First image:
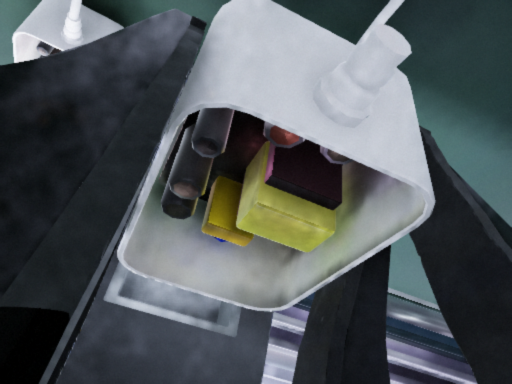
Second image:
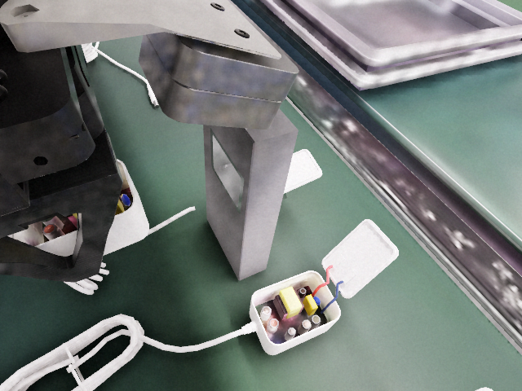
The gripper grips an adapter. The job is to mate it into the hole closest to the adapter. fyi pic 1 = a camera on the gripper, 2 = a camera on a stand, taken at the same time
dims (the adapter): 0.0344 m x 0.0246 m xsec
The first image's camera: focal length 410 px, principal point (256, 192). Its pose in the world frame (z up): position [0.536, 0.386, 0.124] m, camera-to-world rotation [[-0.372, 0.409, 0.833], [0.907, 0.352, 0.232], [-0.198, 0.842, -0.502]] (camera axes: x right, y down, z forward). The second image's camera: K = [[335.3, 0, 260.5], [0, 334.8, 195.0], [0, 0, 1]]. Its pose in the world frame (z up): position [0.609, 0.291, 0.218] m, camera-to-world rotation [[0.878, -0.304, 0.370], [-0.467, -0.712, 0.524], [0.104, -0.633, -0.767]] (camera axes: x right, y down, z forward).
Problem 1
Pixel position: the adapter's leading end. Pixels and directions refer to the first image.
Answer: (209, 241)
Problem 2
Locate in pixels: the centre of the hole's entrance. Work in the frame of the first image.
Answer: (185, 272)
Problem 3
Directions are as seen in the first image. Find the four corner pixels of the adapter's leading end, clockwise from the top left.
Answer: (160, 174), (274, 217), (263, 313), (126, 272)
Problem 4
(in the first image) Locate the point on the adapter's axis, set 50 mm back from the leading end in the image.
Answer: (345, 68)
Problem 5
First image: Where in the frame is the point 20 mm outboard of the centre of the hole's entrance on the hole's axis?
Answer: (202, 254)
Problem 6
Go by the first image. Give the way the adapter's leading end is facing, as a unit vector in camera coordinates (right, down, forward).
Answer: [-0.42, 0.51, 0.75]
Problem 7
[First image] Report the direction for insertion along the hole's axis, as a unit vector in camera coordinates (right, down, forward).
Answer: [-0.37, 0.41, 0.83]
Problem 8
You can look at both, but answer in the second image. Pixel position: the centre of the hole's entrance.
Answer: (225, 172)
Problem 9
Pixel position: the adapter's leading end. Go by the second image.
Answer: (138, 196)
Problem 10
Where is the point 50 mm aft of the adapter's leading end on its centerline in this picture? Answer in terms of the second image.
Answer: (24, 238)
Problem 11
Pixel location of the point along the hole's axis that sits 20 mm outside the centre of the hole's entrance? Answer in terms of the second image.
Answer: (190, 182)
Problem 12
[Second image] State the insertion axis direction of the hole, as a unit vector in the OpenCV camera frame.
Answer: [0.88, -0.30, 0.37]
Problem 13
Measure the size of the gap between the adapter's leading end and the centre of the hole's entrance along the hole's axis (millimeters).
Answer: 46.7 mm
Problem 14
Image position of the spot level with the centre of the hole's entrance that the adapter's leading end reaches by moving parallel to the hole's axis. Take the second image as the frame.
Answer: (228, 168)
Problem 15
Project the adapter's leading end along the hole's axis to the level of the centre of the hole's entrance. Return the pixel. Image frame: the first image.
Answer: (167, 288)
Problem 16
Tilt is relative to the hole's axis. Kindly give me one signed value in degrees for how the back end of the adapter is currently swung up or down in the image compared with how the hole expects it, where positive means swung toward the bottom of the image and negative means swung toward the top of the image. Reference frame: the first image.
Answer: -7°
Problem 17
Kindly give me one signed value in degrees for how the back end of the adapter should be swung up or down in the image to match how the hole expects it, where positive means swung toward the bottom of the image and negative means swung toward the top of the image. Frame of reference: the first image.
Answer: +7°
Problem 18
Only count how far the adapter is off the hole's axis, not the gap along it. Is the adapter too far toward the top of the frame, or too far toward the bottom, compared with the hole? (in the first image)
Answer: Too far toward the bottom
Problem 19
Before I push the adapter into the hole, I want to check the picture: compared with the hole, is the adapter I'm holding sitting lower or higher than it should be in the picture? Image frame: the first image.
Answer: lower
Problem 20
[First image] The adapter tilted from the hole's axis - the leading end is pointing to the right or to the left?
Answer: left
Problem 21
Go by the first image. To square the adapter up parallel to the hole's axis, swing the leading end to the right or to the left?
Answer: right
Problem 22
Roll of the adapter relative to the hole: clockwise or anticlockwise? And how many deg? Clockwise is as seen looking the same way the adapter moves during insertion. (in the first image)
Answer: 0 deg
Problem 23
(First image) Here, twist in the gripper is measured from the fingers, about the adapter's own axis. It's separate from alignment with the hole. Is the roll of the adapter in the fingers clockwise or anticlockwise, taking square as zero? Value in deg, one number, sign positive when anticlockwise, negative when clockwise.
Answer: 0
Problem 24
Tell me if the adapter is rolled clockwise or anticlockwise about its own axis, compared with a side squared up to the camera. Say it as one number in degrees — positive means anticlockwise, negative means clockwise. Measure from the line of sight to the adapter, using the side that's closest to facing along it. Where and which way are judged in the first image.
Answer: 22
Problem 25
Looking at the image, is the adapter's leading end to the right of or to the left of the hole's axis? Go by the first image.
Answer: left
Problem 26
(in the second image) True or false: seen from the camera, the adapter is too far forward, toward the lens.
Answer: True
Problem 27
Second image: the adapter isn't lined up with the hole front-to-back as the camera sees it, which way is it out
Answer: forward, toward the camera
